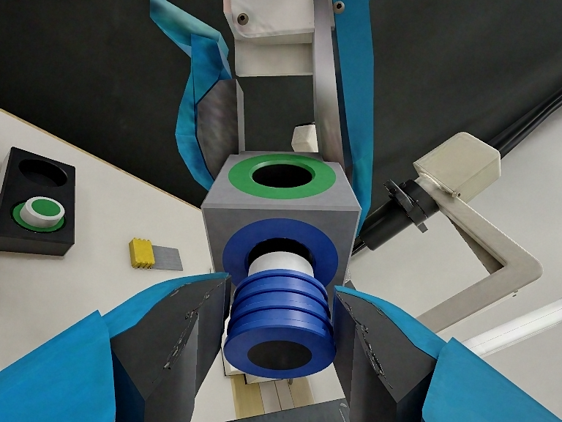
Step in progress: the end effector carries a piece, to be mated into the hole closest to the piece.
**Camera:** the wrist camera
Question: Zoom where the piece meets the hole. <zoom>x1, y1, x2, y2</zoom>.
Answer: <zoom>180, 190, 360, 370</zoom>
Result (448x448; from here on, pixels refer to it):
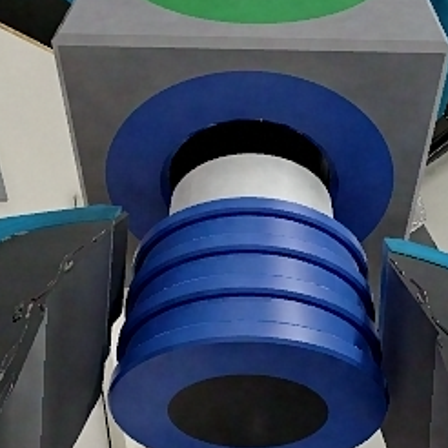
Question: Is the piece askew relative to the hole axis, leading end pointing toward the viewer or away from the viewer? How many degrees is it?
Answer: 3° toward
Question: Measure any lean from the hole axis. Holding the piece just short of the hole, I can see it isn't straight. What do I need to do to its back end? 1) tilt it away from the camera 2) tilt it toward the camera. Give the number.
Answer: 2
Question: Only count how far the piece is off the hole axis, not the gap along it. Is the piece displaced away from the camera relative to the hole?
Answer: Yes
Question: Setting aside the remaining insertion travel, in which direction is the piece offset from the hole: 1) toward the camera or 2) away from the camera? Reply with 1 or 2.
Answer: 2
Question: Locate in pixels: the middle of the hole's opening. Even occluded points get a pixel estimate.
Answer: [248, 187]
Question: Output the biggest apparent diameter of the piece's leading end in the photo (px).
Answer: 159
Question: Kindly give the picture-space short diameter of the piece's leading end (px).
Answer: 105
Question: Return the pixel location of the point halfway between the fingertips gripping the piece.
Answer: [248, 313]
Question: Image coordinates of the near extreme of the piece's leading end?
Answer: [252, 149]
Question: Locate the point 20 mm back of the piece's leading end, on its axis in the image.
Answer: [249, 297]
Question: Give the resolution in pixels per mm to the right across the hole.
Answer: 4.9
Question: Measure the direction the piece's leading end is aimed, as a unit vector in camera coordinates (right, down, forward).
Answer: [0.01, -0.59, 0.81]
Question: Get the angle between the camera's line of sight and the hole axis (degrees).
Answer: 46
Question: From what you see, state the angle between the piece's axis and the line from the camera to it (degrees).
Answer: 50
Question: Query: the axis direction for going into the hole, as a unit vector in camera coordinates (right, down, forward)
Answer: [0.02, -0.55, 0.84]
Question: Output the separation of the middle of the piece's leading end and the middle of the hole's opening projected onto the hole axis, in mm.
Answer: 2.7
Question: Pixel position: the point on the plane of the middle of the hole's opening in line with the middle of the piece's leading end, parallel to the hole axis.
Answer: [251, 196]
